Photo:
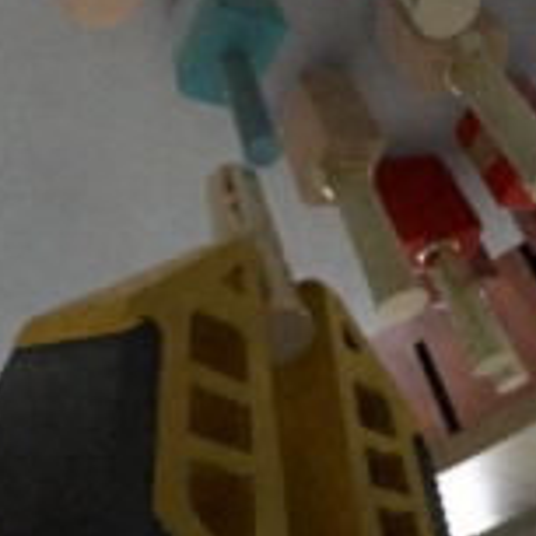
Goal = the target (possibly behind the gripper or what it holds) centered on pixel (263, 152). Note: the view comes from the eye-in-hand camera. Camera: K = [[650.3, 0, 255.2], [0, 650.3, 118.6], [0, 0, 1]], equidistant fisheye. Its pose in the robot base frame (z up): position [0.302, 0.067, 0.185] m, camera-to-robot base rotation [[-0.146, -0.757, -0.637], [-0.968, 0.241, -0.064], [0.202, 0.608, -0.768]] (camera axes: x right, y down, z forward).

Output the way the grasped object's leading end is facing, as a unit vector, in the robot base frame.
[-0.15, 0.00, -0.99]

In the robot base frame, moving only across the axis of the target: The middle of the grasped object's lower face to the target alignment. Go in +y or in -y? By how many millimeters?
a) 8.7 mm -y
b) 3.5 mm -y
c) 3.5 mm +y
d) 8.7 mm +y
a

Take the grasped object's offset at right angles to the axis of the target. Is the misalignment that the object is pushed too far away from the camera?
Yes

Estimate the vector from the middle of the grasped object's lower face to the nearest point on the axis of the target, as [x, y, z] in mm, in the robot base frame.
[2.4, -8.7, 0.0]

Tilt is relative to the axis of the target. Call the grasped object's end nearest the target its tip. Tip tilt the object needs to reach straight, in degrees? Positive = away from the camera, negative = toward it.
-8°

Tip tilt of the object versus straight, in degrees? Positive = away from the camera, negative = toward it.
+8°

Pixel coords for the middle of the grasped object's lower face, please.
(231, 186)

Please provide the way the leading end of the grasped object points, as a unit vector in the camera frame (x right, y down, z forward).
[-0.18, -0.49, 0.85]

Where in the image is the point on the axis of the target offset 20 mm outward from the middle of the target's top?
(283, 216)

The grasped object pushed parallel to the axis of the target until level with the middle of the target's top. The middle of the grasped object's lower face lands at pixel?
(227, 169)
